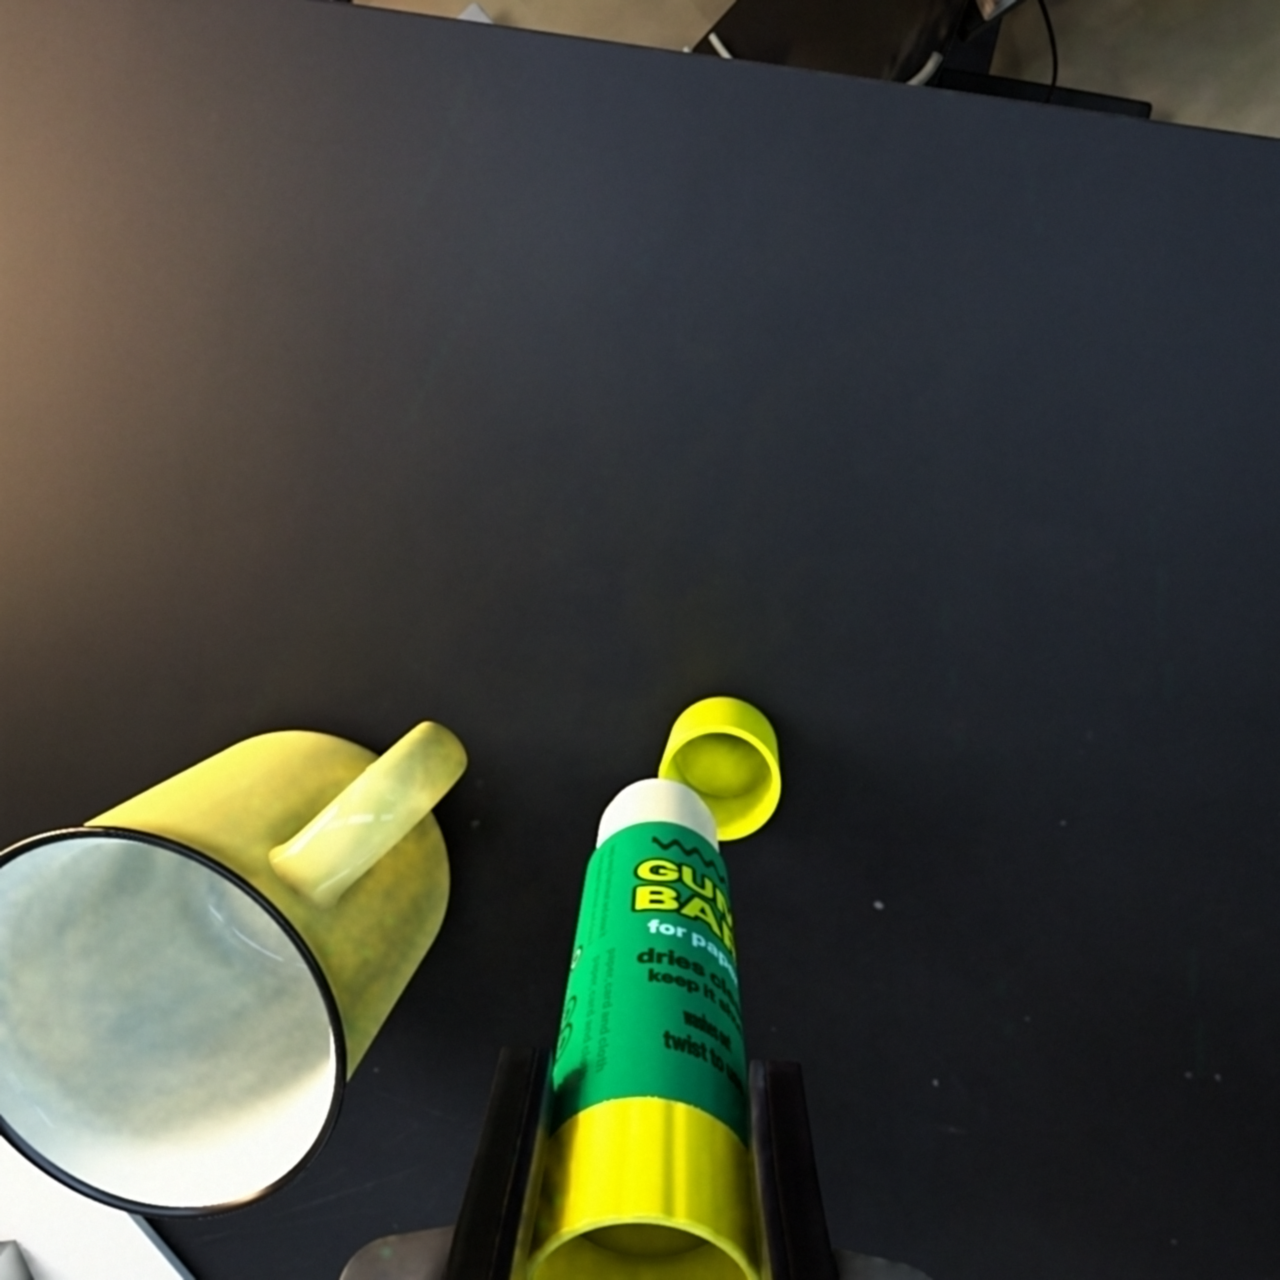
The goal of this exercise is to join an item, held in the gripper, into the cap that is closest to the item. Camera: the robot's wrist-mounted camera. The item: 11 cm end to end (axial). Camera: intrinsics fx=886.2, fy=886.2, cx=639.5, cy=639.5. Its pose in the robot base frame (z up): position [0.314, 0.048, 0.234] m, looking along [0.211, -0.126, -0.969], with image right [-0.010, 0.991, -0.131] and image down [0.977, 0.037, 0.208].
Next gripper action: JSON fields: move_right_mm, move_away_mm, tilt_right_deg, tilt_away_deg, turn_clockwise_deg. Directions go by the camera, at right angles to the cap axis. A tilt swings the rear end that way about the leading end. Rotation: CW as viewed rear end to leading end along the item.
{"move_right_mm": 12.4, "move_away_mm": -5.9, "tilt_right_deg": -6, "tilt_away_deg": -5, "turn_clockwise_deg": 0}
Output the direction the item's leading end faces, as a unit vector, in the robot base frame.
[-0.11, -0.09, -0.99]
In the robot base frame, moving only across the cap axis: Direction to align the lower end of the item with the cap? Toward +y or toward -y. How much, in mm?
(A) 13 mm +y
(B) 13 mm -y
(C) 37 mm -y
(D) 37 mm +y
A
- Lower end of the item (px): [658, 824]
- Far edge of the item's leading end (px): [649, 869]
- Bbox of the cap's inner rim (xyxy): [664, 731, 774, 835]
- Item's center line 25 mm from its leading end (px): [656, 886]
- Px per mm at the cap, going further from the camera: 3.7
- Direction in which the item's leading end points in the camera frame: [0.04, -0.32, 0.95]
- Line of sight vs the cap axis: 21 degrees
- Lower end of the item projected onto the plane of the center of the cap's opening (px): [666, 795]
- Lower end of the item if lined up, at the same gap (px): [715, 813]
